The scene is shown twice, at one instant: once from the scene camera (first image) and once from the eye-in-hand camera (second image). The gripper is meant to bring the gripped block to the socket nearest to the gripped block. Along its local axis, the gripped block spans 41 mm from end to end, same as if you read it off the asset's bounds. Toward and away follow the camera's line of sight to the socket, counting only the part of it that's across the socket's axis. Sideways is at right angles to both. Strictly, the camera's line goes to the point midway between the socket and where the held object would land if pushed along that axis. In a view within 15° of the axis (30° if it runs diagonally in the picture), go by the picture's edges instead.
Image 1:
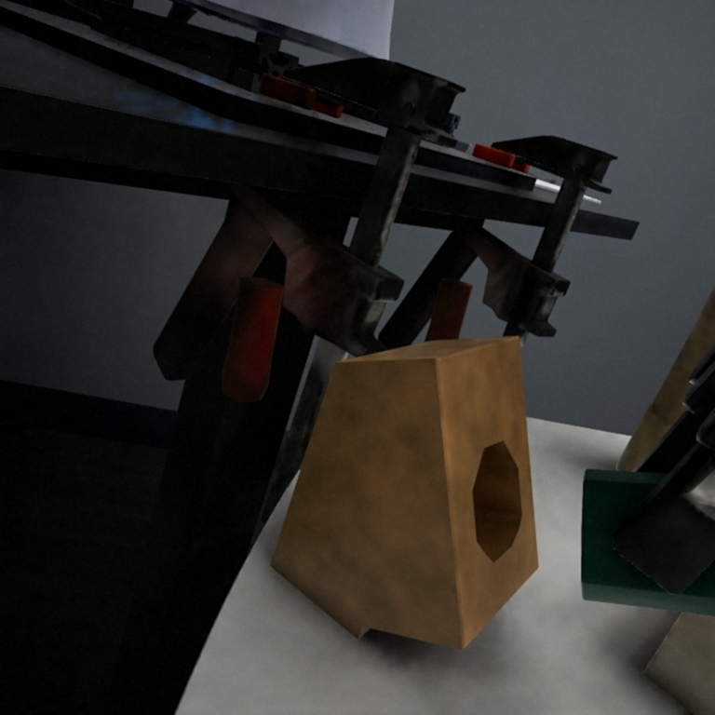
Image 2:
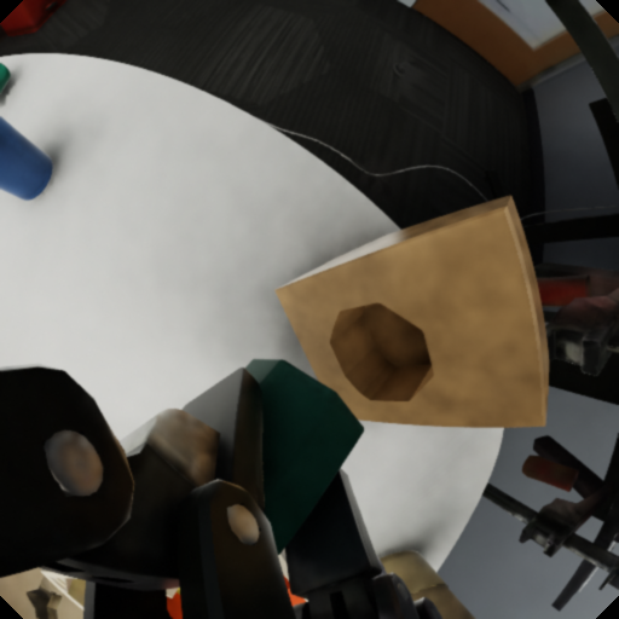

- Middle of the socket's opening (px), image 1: [499, 499]
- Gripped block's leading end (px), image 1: [582, 531]
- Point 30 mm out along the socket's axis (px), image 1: [586, 507]
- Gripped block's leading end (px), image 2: [308, 402]
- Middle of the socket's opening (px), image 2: [378, 359]
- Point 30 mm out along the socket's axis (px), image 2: [326, 414]
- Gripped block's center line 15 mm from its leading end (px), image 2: [278, 441]
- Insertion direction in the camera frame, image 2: [0.64, -0.41, 0.65]
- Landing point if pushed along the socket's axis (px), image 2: [359, 353]
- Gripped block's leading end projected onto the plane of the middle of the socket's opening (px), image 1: [497, 522]

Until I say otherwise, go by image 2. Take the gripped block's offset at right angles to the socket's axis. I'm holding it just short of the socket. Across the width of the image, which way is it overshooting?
To the left.

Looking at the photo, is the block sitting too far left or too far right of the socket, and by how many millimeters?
Too far left, 6.3 mm

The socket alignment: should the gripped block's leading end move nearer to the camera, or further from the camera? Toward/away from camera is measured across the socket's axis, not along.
Nearer

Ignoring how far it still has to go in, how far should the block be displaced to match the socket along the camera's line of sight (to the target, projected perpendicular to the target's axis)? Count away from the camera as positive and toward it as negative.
-4.3 mm

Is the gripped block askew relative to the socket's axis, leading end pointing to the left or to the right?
Left

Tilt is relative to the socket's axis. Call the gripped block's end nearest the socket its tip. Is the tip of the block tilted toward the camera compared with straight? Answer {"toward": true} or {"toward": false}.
{"toward": true}

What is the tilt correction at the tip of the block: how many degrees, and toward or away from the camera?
11° away from the camera

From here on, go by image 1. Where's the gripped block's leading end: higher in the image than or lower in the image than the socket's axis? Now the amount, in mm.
7.6 mm lower

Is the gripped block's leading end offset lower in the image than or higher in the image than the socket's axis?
Lower
